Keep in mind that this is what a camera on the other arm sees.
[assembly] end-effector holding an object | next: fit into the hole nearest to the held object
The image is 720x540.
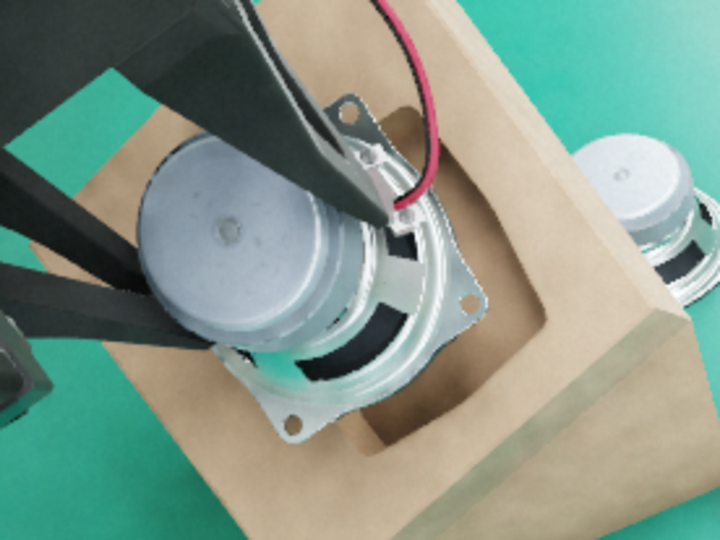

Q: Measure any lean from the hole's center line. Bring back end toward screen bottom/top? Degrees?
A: Toward screen bottom, 6°
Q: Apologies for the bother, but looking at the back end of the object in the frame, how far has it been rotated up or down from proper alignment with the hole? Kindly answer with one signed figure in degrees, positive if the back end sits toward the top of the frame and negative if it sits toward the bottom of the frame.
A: +6°
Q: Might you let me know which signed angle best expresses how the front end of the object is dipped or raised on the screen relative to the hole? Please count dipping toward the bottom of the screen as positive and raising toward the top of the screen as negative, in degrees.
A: +6°
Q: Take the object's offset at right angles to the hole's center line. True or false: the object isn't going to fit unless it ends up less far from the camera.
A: True
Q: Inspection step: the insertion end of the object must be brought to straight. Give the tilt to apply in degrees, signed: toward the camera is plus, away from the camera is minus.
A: 4°
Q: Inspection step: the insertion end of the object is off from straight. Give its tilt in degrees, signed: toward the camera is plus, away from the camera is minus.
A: -4°
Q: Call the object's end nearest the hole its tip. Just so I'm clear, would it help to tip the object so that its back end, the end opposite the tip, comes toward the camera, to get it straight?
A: No
